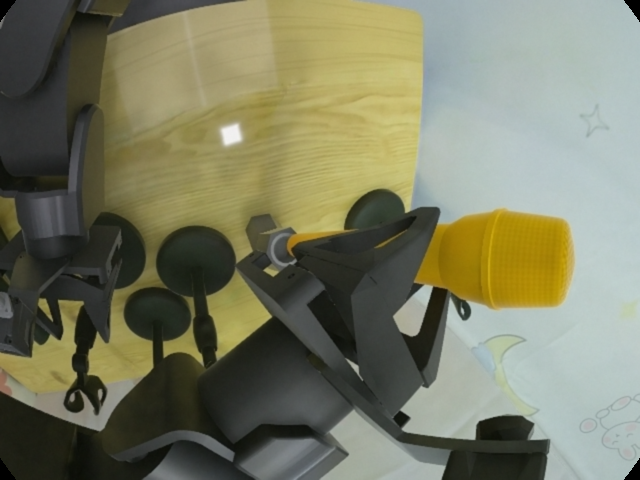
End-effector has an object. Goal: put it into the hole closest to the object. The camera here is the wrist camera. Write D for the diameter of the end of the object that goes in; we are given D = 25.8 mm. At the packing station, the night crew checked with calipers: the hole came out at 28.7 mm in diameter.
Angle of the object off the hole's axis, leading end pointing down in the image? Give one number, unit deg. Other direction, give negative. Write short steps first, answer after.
Leading end at (296, 245)
50 mm back along its center line: (323, 247)
If it were straight, that would be at (322, 247)
The difference has a component of 0.3 px down in the image
At about 1.15 px/mm, that's 0.3 / 1.15 = 0.3 mm
Its tail end leans asin(0.3 / 50) = 0° that way
So: 0

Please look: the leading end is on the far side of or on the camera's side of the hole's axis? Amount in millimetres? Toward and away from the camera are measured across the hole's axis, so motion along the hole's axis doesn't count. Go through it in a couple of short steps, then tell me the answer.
Leading end at (296, 245), hole at (286, 249)
Gap along the axis ≈ 11.0 mm
Pushed straight in, it lands at (292, 245)
Its miss has a component of 5.5 px away from the camera
Scale that way ≈ 0.85 px/mm
Offset = 5.5 / 0.85 = 6.5 mm
So: Far side, 6.5 mm
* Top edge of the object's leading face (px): (297, 234)
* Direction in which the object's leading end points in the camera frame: [-0.53, -0.02, 0.85]
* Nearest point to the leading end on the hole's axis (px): (290, 250)
